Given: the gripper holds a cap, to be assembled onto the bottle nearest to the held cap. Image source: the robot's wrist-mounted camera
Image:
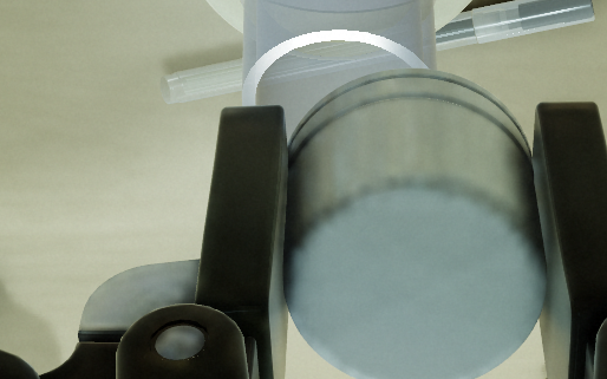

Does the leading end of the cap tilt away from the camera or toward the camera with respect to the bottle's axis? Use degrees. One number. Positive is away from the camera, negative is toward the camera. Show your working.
If it were straight, the cap would be seen about 49° from end-on
It's seen about 31° from end-on
Its back end leans 49 - 31 = 18° toward the camera, so its leading end points away from the camera
Answer: 18

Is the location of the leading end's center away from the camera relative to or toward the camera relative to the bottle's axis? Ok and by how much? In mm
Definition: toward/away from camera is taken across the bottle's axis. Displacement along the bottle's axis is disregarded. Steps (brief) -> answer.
Leading end at [405, 177], bottle at [341, 103]
Gap along the axis ≈ 6.9 mm
Pushed straight on, it lands at [404, 137]
Its miss has a component of 34.5 px away from the camera
Scale that way ≈ 5.47 px/mm
Offset = 34.5 / 5.47 = 6.3 mm
Answer: away, 6.3 mm

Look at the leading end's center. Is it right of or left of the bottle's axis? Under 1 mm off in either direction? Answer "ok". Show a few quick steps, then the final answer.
Leading end at [405, 177], bottle at [341, 103]
Gap along the axis ≈ 6.9 mm
Pushed straight on, it lands at [404, 137]
Its miss has a component of 62.5 px right
Scale that way ≈ 7.9 px/mm
Offset = 62.5 / 7.9 = 7.9 mm
Answer: right
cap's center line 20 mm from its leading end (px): [409, 268]
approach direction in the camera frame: [0.02, -0.73, 0.68]
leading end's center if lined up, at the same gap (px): [341, 144]
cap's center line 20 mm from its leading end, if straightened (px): [410, 307]
